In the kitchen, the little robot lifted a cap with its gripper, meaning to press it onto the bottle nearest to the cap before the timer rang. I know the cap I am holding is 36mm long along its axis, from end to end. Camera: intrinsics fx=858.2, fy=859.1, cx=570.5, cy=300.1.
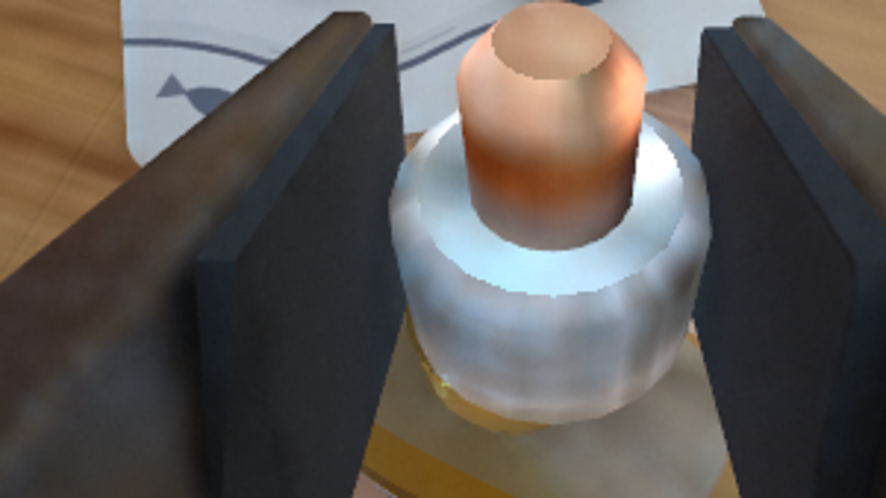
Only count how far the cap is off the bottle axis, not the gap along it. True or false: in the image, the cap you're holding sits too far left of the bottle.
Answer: False
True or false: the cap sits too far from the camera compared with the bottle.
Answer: False
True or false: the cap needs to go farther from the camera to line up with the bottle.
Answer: True
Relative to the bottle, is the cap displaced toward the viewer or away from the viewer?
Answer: Toward the viewer
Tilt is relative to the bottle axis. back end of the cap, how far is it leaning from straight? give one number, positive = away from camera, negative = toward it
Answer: +12.2°
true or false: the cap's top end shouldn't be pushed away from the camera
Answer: true
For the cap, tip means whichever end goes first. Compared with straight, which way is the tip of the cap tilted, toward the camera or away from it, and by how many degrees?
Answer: Toward the camera, 12.2°
